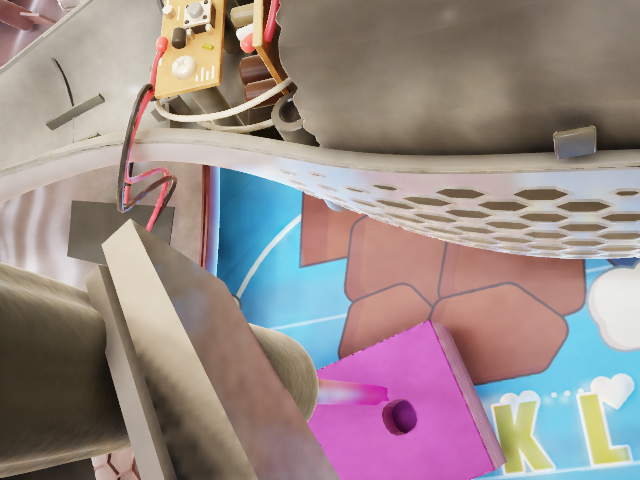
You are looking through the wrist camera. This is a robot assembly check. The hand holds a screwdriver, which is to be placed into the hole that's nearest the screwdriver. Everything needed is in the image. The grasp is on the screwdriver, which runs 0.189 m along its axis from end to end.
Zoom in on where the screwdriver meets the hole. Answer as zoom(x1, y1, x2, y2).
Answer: zoom(320, 320, 460, 460)
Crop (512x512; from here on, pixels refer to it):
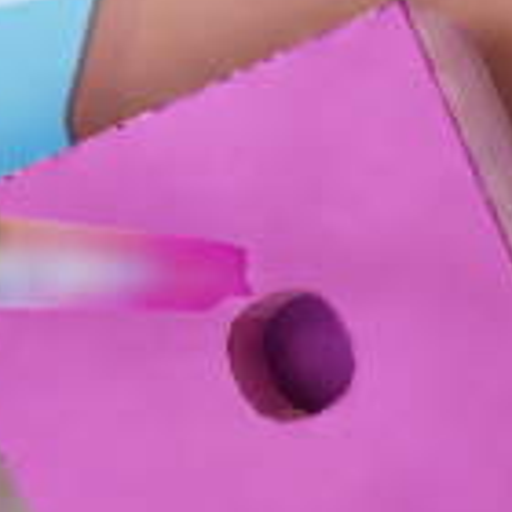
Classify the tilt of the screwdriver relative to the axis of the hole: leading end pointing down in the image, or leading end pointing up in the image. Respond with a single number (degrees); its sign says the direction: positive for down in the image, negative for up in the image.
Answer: 1
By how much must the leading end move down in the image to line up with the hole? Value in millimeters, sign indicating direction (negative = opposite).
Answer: 5
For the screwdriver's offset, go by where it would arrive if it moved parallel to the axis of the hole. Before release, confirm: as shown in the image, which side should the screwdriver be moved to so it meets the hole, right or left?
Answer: Right
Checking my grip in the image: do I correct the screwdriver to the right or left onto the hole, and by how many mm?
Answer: Right, 2 mm
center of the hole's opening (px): [290, 354]
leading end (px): [240, 277]
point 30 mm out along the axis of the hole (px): [167, 367]
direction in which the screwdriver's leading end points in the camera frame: [0.34, 0.21, 0.92]
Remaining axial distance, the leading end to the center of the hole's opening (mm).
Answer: Can't tell exactly when looking along the axis: roughly 1 to 22 mm. A look from the side would help.
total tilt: 1°
